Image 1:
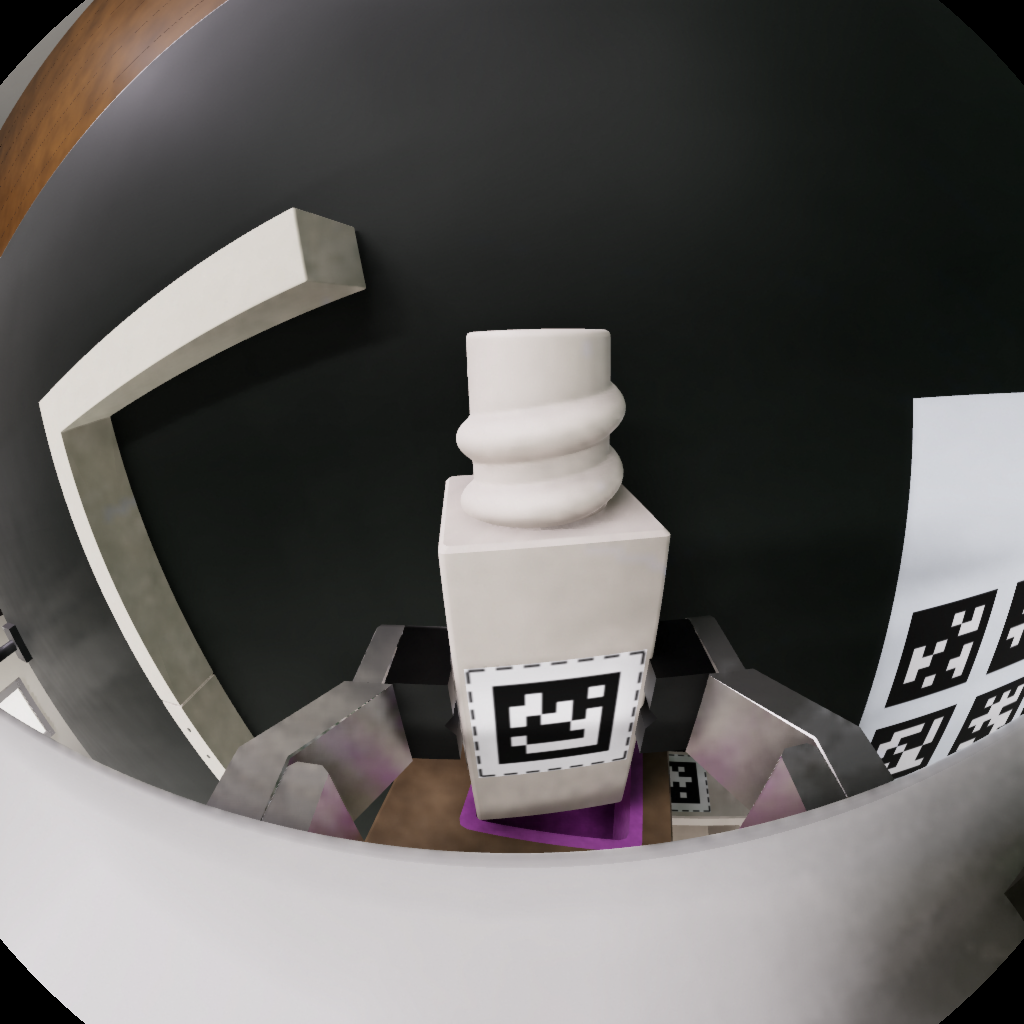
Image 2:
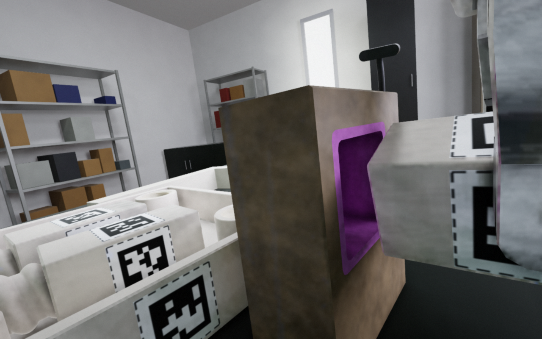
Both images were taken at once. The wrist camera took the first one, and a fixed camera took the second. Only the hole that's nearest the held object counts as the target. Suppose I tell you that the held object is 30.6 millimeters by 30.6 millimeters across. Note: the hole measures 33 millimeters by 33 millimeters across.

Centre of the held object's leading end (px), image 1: (541, 760)
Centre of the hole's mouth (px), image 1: (560, 773)
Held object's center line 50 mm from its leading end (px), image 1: (541, 570)
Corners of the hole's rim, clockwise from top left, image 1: (505, 714), (631, 730), (628, 840), (473, 818)
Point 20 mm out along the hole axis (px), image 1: (570, 718)
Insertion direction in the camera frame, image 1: [-0.04, 0.93, 0.38]
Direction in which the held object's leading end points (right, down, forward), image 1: [0.03, 0.93, 0.37]
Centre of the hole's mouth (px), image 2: (367, 188)
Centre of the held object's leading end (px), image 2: (387, 185)
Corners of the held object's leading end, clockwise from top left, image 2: (391, 122), (401, 199), (382, 256), (365, 164)
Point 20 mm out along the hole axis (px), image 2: (445, 193)
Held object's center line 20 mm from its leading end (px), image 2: (469, 187)
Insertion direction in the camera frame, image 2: [-0.74, -0.01, 0.67]
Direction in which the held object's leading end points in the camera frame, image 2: [-0.78, 0.01, 0.62]
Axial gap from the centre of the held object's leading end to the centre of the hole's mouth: 4.3 mm
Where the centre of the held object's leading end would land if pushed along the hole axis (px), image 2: (372, 184)
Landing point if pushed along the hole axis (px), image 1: (539, 770)
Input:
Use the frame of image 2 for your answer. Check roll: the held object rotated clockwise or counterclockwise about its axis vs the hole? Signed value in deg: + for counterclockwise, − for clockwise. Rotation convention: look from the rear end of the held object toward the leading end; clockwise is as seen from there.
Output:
17
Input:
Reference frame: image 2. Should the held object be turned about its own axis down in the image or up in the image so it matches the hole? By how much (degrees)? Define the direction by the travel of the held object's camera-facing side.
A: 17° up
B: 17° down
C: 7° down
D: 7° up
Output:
A
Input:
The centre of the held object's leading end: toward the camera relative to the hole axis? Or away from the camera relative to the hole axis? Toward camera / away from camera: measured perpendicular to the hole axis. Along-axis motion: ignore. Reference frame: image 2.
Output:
Away
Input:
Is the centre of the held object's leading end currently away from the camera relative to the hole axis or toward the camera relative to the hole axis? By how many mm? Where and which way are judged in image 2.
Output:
Away, 4.7 mm
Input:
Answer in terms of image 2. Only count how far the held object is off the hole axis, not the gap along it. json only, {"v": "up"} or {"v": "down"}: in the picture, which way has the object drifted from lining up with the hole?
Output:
{"v": "up"}
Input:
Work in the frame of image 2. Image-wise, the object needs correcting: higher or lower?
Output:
Lower
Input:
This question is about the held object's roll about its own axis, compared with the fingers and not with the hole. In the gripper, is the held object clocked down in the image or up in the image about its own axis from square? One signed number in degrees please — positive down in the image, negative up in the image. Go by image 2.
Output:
7
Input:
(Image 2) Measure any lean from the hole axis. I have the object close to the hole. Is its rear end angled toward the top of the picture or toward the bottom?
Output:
Top
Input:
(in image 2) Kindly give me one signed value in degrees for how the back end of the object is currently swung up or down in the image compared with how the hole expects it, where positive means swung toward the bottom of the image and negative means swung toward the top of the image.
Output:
-2°
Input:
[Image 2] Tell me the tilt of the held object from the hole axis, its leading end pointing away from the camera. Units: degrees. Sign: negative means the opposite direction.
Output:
-4
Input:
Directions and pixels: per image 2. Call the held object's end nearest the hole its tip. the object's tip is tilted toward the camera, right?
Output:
yes
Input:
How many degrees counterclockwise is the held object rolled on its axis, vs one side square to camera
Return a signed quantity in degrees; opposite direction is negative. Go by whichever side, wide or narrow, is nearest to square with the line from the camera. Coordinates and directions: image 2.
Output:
31
